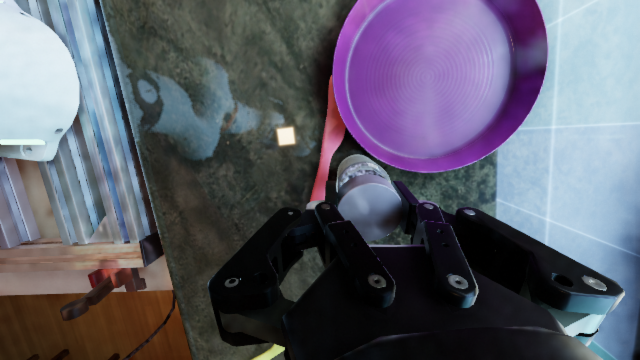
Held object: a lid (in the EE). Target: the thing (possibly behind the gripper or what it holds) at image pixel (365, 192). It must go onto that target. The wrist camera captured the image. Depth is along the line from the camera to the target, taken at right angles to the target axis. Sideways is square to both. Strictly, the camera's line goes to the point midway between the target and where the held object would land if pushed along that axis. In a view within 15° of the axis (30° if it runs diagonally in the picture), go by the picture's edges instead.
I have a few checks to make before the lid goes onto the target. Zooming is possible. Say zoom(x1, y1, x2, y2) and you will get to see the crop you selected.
zoom(290, 150, 400, 260)
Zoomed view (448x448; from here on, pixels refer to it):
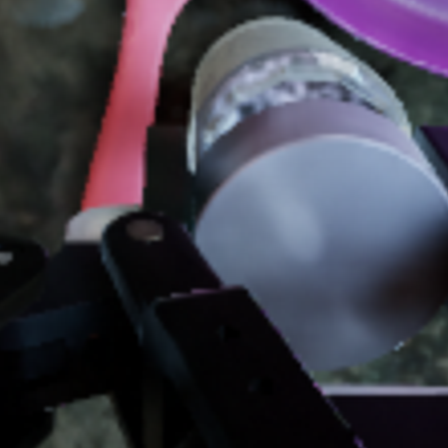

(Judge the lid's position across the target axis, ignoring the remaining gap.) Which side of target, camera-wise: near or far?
Far.

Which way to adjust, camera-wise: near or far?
Near.

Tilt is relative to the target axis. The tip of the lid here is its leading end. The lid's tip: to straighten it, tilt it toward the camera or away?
Away, by 14°.

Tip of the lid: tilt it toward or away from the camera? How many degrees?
Away, 14°
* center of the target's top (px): (305, 175)
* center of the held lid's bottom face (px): (307, 214)
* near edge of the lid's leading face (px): (263, 108)
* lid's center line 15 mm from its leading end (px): (323, 262)
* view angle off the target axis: 15°
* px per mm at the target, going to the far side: 5.5

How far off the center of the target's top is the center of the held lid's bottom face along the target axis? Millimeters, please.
Hard to tell when looking along the axis: probably 3 to 20 mm. A look from the side would settle it.
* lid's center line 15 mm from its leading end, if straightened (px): (317, 242)
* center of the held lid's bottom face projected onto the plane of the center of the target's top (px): (303, 204)
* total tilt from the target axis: 14°
